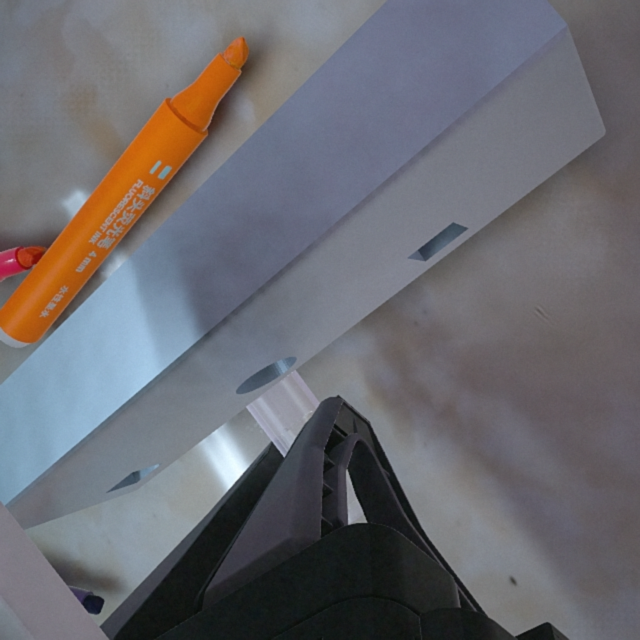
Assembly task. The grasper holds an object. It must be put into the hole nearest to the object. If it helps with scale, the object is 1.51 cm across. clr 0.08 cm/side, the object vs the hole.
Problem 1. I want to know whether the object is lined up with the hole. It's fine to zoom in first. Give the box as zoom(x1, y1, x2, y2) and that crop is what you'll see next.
zoom(180, 280, 470, 570)
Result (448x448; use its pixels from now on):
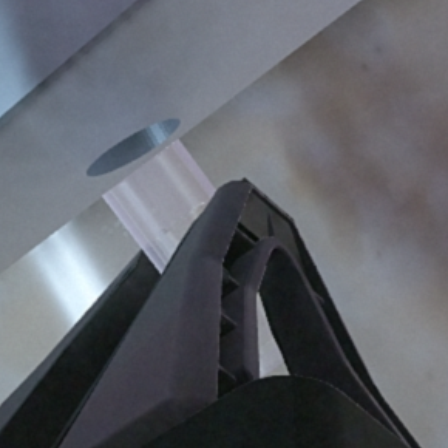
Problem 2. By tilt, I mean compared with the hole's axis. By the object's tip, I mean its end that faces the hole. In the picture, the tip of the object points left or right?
left
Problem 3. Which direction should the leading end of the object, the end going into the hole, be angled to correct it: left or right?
right
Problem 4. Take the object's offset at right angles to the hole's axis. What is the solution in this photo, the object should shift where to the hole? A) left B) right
B
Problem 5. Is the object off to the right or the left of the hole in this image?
The left
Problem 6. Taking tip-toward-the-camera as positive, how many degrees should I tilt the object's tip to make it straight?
-12 degrees
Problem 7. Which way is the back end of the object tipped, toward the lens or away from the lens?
Away from the lens
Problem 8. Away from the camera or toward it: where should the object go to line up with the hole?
Toward it
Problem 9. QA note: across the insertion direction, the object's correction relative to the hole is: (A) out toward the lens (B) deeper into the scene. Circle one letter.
A
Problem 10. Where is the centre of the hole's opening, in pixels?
[133, 147]
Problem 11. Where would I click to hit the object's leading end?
[140, 167]
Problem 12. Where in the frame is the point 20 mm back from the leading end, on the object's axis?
[214, 268]
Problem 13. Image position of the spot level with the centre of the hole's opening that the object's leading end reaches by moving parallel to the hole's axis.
[133, 154]
